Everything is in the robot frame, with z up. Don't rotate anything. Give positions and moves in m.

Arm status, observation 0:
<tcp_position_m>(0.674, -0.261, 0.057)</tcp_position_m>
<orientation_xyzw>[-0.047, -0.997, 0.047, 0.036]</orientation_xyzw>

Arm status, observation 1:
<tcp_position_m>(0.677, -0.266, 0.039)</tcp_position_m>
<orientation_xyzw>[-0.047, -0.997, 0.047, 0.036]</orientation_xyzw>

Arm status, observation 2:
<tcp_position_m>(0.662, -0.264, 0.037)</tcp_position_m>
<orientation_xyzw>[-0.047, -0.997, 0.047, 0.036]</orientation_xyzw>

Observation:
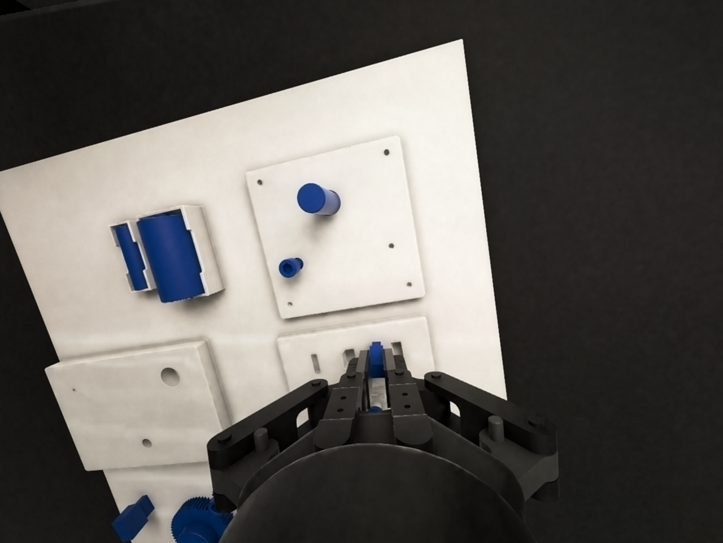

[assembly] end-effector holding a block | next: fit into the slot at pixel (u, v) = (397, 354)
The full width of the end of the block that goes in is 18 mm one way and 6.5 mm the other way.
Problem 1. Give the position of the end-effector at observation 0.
(0.674, -0.261, 0.057)
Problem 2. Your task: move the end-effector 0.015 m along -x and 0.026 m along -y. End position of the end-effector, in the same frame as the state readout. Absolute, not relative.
(0.647, -0.290, 0.037)
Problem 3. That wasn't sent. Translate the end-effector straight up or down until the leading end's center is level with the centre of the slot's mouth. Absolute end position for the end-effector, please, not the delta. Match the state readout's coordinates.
(0.662, -0.264, 0.035)
